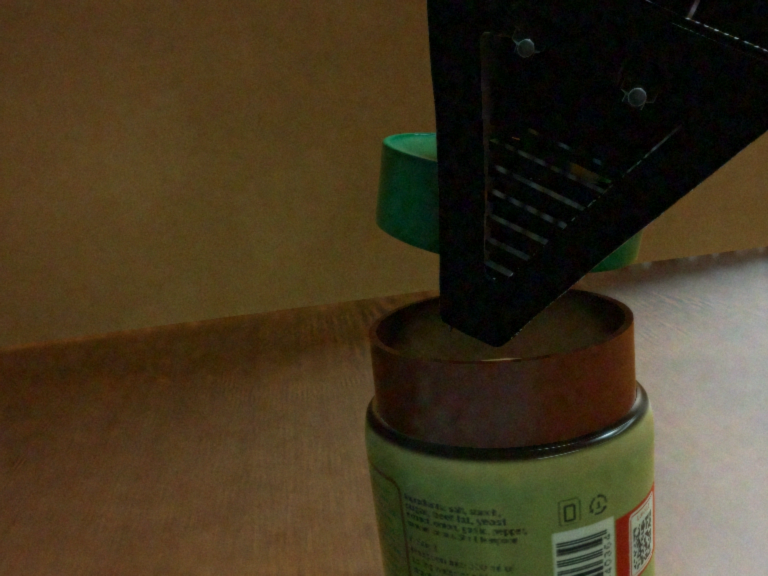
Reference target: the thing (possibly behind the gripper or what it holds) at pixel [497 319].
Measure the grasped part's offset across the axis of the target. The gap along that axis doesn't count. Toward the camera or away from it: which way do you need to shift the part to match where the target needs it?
Toward
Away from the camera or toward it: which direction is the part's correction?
Toward the camera.
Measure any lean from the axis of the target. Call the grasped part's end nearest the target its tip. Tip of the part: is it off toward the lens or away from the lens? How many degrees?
Away from the lens, 3°
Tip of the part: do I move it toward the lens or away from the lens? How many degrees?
Toward the lens, 3°
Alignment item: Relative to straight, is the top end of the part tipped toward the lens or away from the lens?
The top end is tipped 3° toward the lens.
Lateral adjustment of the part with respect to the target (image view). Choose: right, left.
Left
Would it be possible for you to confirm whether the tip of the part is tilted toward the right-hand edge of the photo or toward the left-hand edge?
It is tilted toward the left-hand edge.
